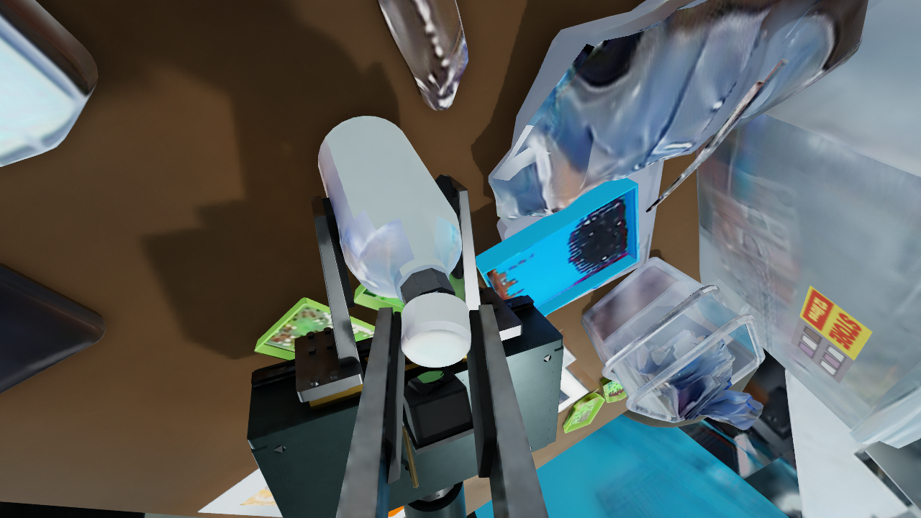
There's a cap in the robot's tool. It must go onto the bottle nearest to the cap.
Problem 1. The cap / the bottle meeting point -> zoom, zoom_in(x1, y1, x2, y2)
zoom_in(380, 250, 500, 370)
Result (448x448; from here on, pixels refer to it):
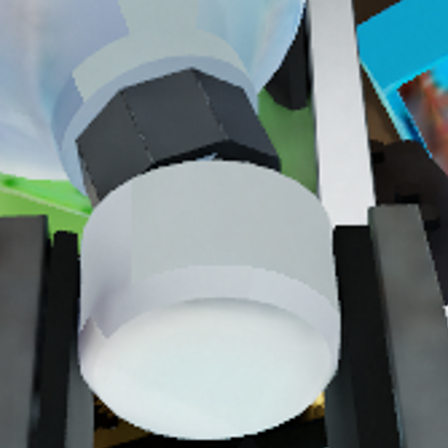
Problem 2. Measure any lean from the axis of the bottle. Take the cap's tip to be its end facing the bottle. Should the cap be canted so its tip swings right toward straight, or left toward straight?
Left
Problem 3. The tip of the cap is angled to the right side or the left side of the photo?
It is angled to the right side.
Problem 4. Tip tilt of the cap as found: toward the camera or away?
As found, the tip is tilted 6° away from the camera.
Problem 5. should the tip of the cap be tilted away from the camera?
no
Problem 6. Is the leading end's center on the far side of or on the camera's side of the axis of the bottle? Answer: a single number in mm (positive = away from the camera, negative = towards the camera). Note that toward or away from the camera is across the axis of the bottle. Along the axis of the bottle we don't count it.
1.1
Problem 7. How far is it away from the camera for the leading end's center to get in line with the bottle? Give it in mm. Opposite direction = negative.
-1.1
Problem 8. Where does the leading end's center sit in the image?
[208, 247]
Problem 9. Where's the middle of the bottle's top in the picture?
[196, 210]
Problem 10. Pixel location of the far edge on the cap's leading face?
[238, 322]
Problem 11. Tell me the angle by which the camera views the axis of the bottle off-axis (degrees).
52 deg
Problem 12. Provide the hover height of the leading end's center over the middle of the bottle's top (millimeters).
3.4 mm
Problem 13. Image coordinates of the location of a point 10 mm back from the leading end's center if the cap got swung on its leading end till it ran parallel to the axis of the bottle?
[248, 337]
